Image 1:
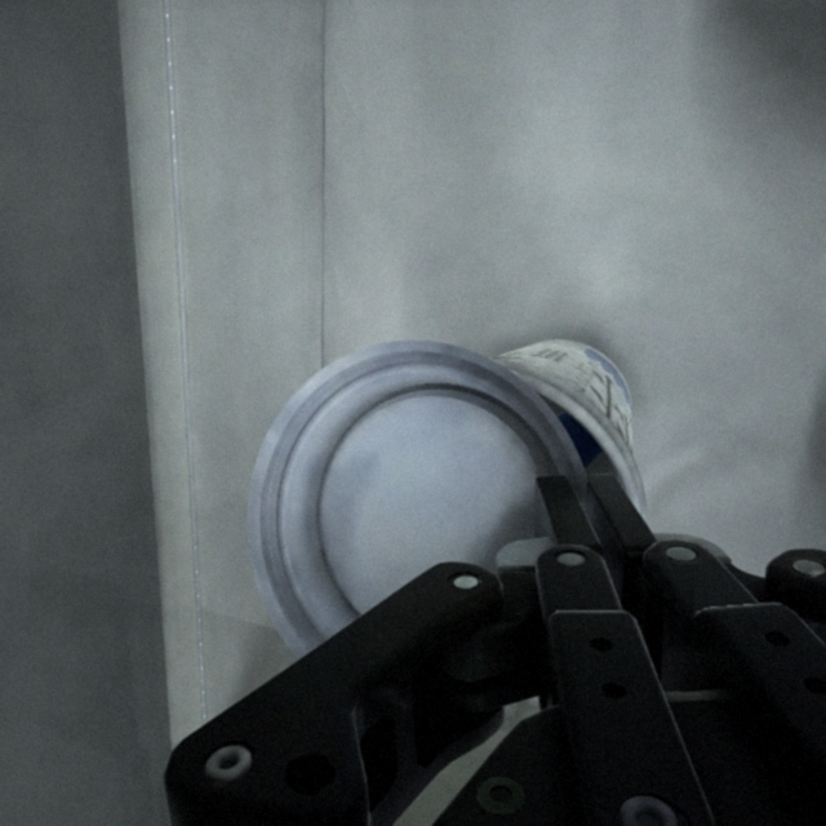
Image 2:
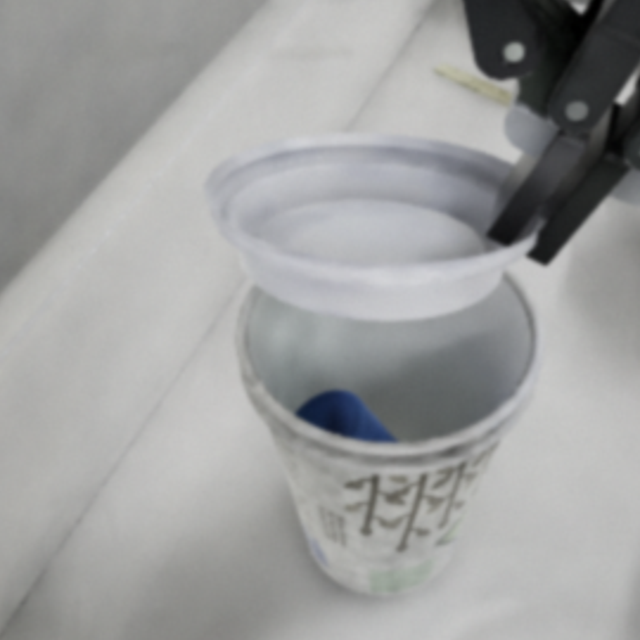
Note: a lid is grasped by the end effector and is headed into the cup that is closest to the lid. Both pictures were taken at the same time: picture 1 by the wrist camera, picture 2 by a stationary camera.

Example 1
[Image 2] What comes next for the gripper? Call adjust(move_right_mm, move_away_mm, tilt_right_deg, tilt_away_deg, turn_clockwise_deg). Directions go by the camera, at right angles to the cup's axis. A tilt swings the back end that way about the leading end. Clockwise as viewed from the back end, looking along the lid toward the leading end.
adjust(5.5, -8.2, -3, -17, 0)
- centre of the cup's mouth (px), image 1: (481, 517)
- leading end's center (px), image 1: (434, 519)
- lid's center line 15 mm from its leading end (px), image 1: (412, 525)
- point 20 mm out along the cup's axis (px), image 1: (459, 546)
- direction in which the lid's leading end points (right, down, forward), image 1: [0.38, 0.03, 0.92]
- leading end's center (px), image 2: (369, 256)
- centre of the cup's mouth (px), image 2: (387, 324)
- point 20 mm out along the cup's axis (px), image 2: (389, 274)
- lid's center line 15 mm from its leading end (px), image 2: (373, 206)
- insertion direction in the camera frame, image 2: [0.07, 0.61, 0.79]
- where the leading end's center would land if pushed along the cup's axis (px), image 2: (369, 303)
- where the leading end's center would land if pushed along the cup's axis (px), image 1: (456, 493)
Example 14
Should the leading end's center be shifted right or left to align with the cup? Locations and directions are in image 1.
right
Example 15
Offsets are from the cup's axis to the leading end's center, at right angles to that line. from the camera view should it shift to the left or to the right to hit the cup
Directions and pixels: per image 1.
to the right
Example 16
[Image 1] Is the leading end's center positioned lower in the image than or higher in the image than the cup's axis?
higher
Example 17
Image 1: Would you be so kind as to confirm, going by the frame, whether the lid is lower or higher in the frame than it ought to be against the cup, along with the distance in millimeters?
Higher, 6.2 mm
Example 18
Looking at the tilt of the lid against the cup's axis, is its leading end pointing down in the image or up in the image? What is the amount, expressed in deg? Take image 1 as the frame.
down, 17°
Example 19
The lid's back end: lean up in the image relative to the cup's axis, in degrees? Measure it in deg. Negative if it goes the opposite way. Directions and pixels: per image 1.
17
